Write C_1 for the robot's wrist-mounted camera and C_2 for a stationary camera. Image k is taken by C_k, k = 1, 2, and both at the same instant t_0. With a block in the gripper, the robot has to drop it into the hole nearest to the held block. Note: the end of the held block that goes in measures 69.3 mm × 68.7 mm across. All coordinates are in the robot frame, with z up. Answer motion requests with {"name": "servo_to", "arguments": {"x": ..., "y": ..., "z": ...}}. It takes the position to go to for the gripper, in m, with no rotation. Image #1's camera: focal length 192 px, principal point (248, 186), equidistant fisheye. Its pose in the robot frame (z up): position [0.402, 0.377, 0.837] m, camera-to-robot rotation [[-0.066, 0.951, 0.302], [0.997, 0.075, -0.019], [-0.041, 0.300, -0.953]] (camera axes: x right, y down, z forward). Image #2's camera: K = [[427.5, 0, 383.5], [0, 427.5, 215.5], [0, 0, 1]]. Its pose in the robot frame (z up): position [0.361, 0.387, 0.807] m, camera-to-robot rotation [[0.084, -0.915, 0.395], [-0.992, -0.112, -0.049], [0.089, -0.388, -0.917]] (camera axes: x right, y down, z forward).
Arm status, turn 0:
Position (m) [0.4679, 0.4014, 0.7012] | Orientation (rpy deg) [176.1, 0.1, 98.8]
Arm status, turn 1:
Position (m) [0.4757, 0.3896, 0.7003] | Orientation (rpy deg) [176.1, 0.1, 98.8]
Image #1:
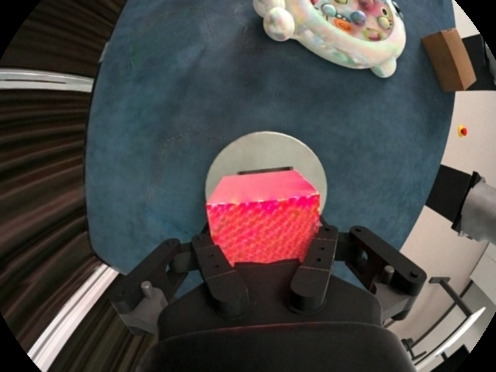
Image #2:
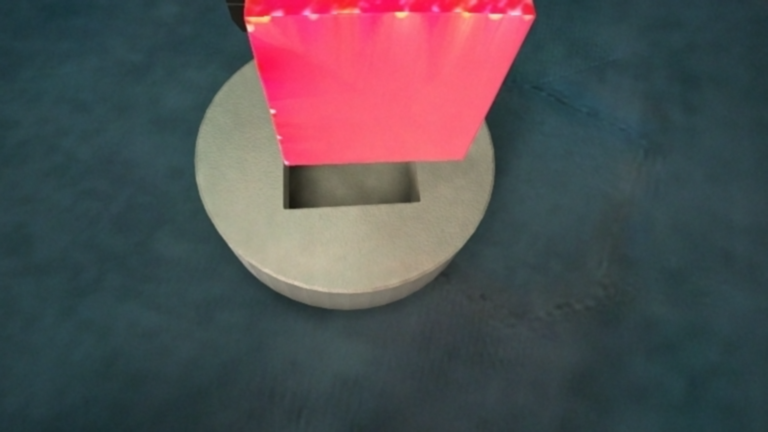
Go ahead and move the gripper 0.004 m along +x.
{"name": "servo_to", "arguments": {"x": 0.4797, "y": 0.3896, "z": 0.7003}}
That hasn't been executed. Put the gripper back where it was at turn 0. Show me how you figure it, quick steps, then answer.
Now at [0.4757, 0.3896, 0.7003]
Move by [-0.0078, 0.0118, 0.0009]
x: 0.4757 - 0.0078 = 0.4679
y: 0.3896 + 0.0118 = 0.4014
z: 0.7003 + 0.0009 = 0.7012
Final answer: {"name": "servo_to", "arguments": {"x": 0.4679, "y": 0.4014, "z": 0.7012}}
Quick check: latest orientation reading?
[176.1, 0.1, 98.8]
